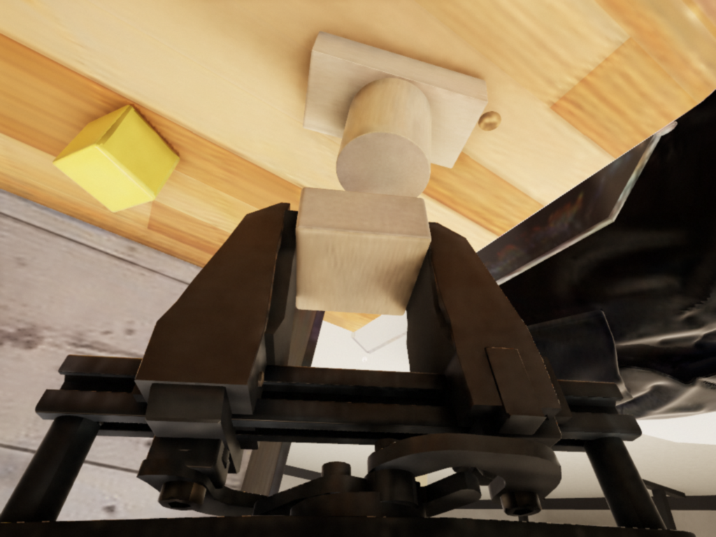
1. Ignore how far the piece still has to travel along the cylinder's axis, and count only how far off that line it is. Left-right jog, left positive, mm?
-5 mm

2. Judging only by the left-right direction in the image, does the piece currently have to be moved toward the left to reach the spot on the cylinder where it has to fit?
No

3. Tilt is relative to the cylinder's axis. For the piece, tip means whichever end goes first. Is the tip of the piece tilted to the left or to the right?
The tip is tilted to the left.

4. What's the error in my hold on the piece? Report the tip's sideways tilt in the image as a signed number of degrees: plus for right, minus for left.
-7.1°

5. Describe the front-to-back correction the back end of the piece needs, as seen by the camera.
Leaning away from the camera
